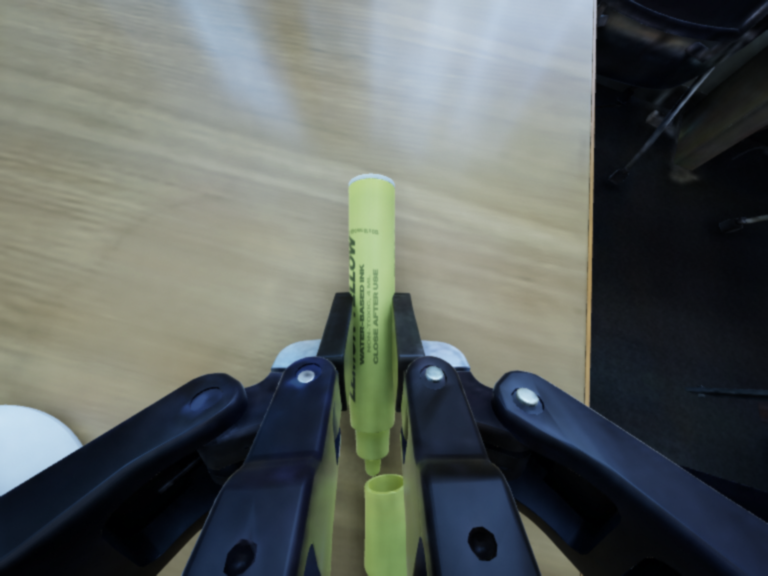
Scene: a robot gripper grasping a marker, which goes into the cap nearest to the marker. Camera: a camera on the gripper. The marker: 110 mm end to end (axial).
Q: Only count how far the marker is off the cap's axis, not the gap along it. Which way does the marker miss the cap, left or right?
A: left
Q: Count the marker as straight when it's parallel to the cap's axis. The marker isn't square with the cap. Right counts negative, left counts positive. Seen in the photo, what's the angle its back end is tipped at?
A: -4°
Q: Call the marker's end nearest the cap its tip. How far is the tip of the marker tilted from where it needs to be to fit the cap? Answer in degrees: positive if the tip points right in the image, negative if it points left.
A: -4°
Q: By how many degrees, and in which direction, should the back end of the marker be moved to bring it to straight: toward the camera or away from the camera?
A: 13°, away from the camera
